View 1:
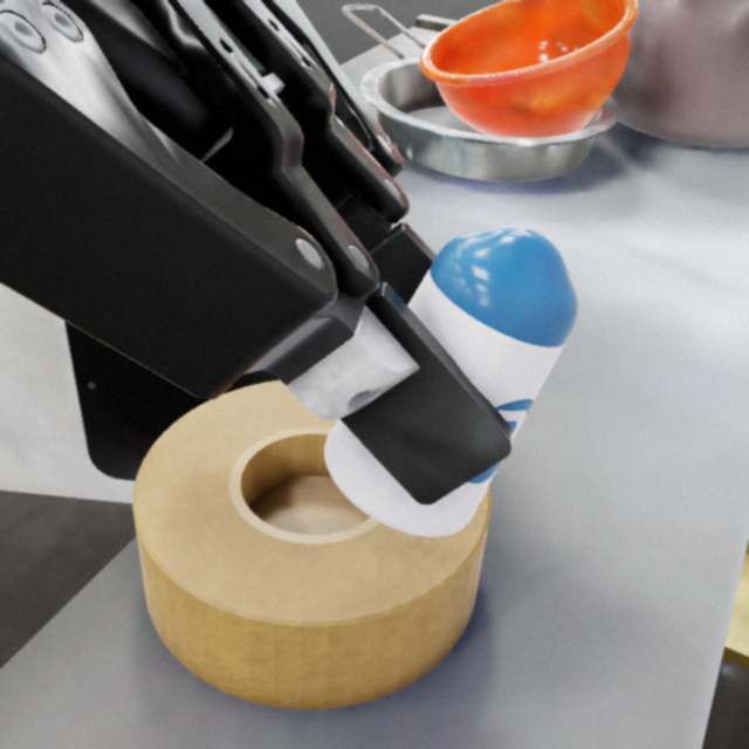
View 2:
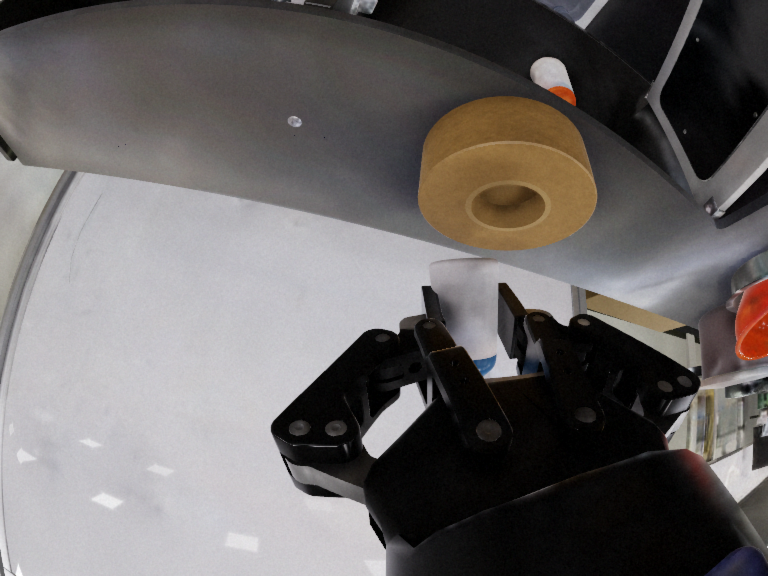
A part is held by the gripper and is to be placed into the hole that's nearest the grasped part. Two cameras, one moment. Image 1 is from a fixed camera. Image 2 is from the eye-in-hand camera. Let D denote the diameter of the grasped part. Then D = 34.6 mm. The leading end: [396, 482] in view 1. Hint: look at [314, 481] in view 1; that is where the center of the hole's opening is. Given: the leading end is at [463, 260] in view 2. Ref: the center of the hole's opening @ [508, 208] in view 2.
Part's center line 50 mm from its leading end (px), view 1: [509, 284]
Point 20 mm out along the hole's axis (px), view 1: [315, 416]
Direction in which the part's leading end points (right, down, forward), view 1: [-0.41, 0.79, 0.45]
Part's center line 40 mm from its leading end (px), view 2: [467, 342]
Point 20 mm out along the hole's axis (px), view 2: [510, 245]
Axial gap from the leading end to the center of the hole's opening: 19.7 mm
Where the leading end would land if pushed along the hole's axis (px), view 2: [464, 226]
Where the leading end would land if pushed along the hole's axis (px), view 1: [390, 547]

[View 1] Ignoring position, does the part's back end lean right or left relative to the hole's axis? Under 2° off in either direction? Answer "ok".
Right

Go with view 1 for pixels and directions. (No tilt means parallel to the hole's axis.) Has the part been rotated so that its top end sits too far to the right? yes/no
yes

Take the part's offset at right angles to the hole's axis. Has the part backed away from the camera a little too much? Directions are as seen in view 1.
No

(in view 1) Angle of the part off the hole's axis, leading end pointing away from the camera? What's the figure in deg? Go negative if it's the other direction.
-7.0

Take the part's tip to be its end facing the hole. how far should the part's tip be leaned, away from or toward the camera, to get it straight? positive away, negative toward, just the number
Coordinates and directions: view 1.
+7.0°

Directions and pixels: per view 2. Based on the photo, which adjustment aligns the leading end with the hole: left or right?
Right
